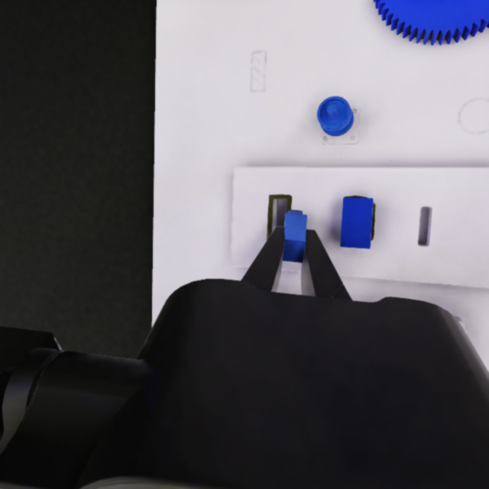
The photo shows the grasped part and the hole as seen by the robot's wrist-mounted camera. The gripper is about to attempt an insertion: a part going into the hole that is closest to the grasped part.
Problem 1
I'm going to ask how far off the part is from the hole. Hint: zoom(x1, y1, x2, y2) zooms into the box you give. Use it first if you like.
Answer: zoom(250, 180, 360, 290)
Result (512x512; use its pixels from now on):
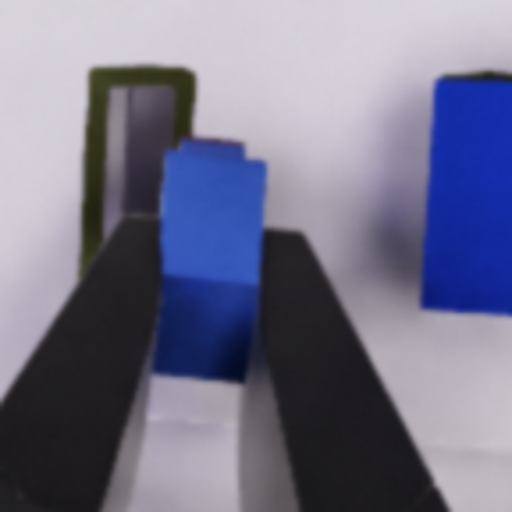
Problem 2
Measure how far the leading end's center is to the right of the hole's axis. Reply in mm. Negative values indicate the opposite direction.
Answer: +8
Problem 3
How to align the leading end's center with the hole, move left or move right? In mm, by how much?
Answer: left, 8 mm
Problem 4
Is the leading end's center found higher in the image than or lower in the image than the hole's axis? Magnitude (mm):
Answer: lower, 4 mm
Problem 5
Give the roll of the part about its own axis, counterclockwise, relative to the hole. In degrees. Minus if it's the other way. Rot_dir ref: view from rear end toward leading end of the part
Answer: -5
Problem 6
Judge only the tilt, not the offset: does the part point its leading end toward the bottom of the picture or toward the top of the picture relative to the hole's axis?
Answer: up
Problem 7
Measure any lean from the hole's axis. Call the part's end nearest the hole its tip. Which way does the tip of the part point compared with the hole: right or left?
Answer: Left
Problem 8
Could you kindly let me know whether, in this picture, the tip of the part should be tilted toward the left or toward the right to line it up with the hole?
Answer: The tip should be tilted toward the right.
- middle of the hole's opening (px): [137, 178]
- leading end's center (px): [203, 222]
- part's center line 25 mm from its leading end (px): [204, 322]
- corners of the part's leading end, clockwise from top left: [180, 135], [245, 140], [225, 306], [163, 300]
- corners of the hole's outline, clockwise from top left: [107, 84], [177, 86], [168, 273], [98, 269]
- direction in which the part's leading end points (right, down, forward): [0.11, -0.39, 0.91]
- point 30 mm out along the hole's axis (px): [57, 182]
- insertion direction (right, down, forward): [0.32, -0.07, 0.94]
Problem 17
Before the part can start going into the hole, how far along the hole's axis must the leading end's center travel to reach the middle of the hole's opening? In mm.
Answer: Hard to tell from nearly end-on: probably 0 to 10 mm. A look from the side would settle it.
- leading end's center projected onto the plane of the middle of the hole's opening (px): [211, 221]
